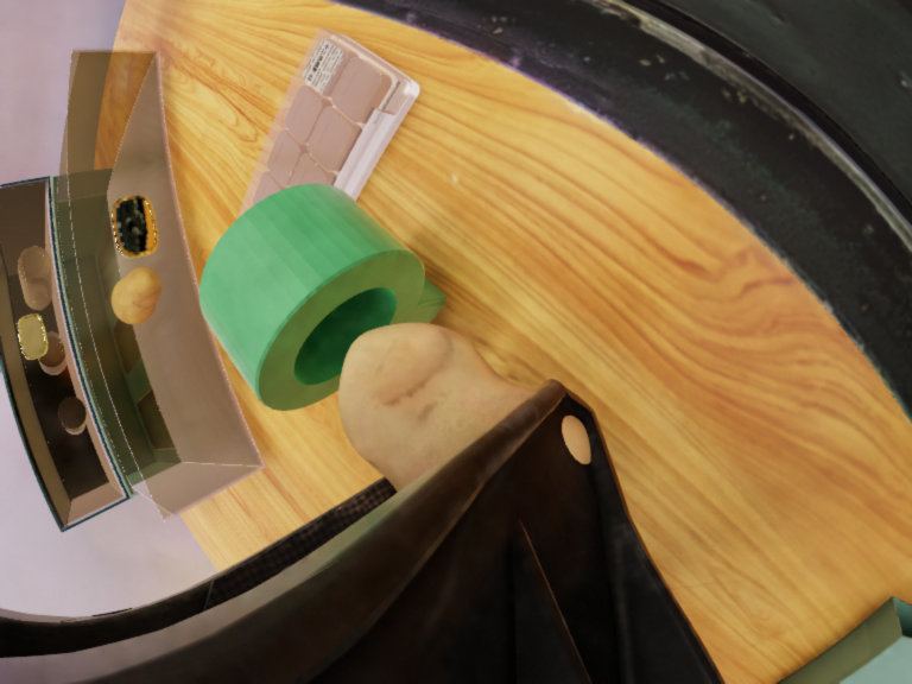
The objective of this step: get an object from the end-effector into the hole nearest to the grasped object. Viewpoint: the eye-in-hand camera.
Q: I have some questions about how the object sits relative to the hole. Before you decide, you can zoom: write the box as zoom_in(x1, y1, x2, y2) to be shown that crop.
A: zoom_in(230, 70, 590, 430)
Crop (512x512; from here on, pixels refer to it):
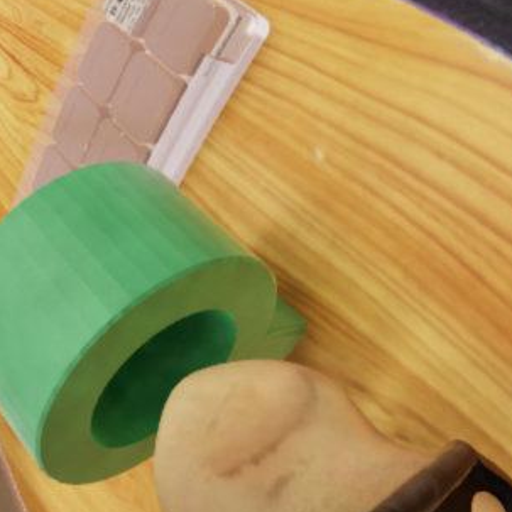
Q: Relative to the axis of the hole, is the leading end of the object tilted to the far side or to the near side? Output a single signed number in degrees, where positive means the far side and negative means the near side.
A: 0
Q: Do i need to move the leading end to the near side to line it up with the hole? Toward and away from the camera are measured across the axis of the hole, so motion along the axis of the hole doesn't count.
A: No
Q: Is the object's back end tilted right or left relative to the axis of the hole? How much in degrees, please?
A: Right, 1°
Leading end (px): [182, 385]
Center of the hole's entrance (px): [167, 382]
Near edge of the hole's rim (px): [136, 349]
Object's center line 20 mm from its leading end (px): [274, 479]
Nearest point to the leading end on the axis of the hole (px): [195, 413]
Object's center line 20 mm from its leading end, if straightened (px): [272, 481]
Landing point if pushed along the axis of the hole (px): [151, 351]
